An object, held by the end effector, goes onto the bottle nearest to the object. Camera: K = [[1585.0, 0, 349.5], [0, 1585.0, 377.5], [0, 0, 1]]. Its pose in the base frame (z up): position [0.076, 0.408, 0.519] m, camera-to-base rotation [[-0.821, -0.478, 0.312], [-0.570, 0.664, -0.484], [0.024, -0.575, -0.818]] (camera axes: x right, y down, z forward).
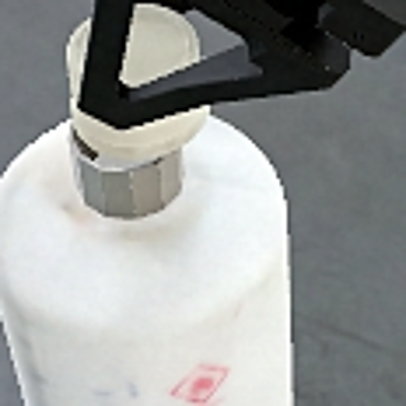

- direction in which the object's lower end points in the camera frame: [-0.01, 0.59, 0.81]
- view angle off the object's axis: 46°
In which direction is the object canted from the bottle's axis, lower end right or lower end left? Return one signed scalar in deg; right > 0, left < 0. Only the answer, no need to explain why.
1
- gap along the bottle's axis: 2 mm
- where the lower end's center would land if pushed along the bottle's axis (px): (142,116)
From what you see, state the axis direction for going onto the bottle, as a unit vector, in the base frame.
[0.00, 0.00, -1.00]
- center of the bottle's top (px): (124,131)
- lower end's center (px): (142,111)
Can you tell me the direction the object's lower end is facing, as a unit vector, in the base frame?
[-0.02, 0.00, -1.00]
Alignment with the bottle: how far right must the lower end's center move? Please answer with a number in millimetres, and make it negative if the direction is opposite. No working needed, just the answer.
-6
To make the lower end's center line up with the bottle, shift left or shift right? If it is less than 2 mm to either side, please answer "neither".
left
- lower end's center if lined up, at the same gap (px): (123,125)
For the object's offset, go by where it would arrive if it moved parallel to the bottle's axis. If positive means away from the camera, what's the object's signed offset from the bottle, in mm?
+5 mm
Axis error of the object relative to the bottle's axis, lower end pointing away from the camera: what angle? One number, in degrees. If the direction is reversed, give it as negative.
-1
